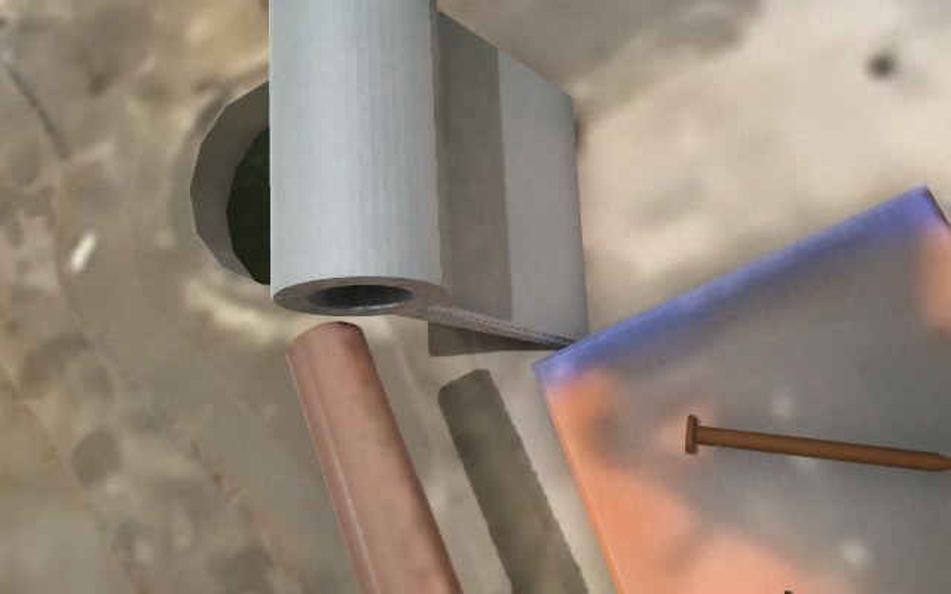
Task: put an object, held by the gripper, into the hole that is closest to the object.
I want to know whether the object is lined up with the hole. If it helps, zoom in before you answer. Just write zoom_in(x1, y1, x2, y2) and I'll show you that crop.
zoom_in(80, 134, 540, 594)
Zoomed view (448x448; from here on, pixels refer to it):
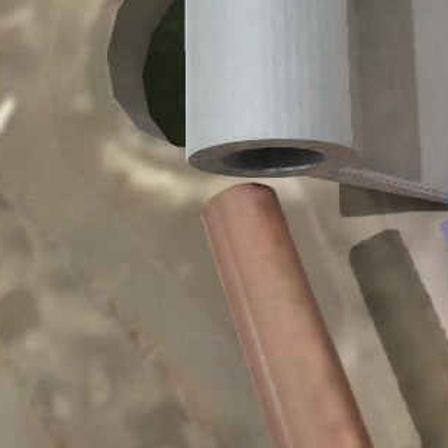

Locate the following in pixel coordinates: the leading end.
(236, 197)

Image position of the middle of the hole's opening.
(274, 159)

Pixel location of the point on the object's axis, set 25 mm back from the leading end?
(300, 382)

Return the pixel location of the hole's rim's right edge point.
(326, 158)

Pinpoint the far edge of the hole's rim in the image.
(273, 171)

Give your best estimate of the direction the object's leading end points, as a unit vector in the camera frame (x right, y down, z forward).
[-0.36, -0.85, 0.40]

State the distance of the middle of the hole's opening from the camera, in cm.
13.5 cm

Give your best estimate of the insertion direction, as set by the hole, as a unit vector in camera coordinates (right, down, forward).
[-0.05, -0.97, 0.23]

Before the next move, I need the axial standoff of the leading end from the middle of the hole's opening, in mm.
4 mm

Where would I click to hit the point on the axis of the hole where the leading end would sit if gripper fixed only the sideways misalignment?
(274, 192)

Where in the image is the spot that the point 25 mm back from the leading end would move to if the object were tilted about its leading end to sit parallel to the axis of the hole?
(239, 401)

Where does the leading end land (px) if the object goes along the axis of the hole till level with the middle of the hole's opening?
(235, 165)

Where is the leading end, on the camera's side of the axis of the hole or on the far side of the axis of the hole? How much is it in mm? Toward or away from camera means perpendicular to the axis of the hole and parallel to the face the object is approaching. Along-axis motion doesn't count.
Far side, 3 mm

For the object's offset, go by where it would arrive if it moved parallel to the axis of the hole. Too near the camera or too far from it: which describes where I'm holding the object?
Too far from it.

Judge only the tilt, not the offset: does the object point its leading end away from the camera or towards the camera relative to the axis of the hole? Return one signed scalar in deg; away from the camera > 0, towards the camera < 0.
+14

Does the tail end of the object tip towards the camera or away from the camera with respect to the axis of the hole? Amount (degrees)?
Towards, 14 degrees

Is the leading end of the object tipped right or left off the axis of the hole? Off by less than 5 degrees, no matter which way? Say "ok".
Left

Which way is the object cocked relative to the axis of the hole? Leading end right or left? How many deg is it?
Left, 17 degrees
